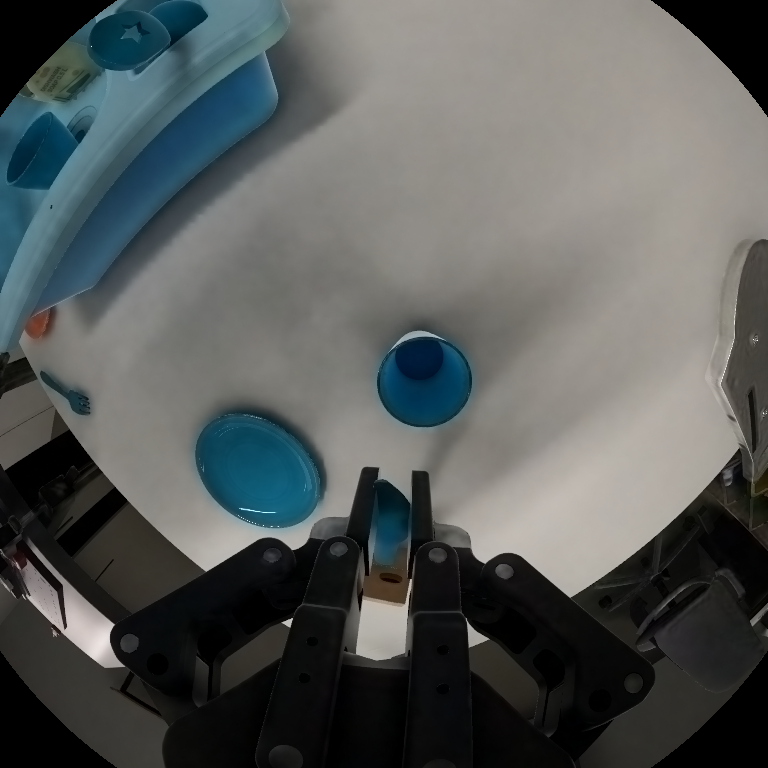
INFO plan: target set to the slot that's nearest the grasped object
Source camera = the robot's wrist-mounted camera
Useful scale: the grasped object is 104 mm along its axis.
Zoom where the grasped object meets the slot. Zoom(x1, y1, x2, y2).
zoom(330, 510, 430, 610)
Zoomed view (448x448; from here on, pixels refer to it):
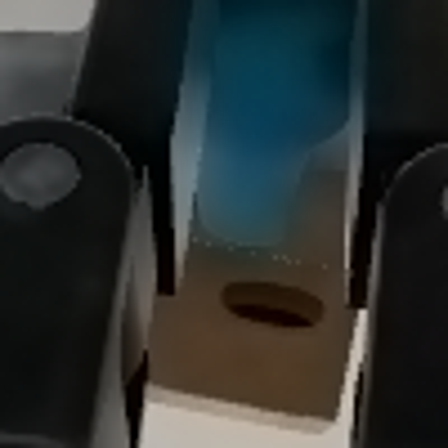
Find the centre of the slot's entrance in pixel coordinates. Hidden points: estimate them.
x=272, y=304
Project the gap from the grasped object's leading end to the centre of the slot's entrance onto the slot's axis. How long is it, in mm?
Unclear from nearly end-on: roughly 0 to 13 mm. A side view would help.
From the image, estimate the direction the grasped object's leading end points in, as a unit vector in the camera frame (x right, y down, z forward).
[-0.03, 0.73, 0.68]
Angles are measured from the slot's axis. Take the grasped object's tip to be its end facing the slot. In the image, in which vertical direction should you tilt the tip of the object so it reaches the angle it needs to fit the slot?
Up
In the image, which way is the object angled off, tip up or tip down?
Tip down
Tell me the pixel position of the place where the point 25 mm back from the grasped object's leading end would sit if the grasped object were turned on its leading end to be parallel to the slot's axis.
x=243, y=204
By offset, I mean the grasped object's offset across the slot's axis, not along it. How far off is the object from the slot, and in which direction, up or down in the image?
9 mm up
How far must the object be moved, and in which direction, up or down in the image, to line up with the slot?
9 mm down
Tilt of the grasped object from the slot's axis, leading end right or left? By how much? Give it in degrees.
1° left
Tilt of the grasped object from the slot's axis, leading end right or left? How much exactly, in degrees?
1° left
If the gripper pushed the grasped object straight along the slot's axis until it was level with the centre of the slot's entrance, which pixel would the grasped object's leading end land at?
x=241, y=240
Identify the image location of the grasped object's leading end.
x=242, y=238
